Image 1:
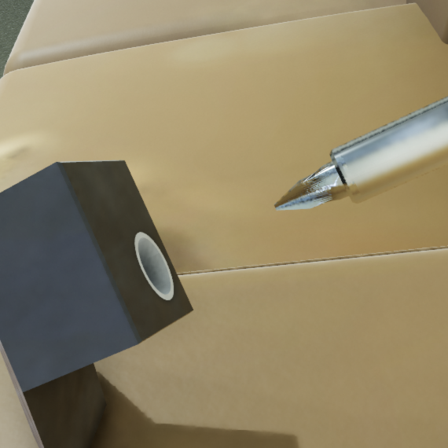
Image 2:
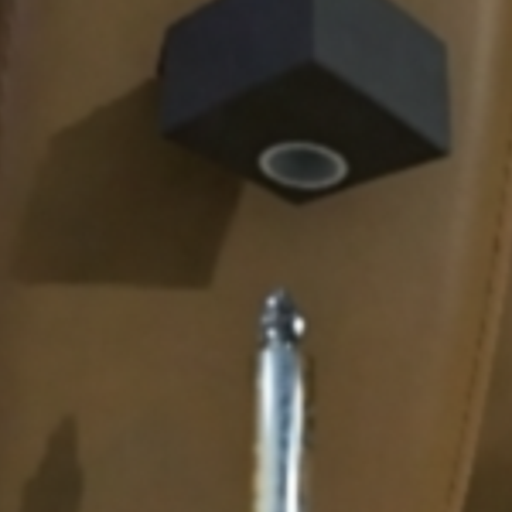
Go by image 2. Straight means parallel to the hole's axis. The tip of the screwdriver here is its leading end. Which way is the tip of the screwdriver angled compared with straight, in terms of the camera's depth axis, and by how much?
Toward the camera, 4.0°

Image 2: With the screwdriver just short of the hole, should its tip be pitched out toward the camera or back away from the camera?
Back away from the camera

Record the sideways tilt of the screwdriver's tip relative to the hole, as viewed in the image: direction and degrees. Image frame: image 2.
Left, 3.4°

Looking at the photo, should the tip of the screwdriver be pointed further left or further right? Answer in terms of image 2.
It should be pointed further right.

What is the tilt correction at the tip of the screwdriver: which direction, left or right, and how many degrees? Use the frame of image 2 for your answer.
Right, 3.4°

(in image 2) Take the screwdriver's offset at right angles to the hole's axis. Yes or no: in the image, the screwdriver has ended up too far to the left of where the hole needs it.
Yes

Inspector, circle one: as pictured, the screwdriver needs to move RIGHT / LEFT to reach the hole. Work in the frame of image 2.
Right

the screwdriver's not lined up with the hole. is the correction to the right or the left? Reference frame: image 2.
to the right

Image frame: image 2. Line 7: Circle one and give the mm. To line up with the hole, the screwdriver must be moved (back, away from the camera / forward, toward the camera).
Back, away from the camera, 3 mm

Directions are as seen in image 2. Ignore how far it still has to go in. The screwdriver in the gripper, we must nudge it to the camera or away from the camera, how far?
Away from the camera, 3 mm.

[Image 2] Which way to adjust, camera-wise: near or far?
Far.
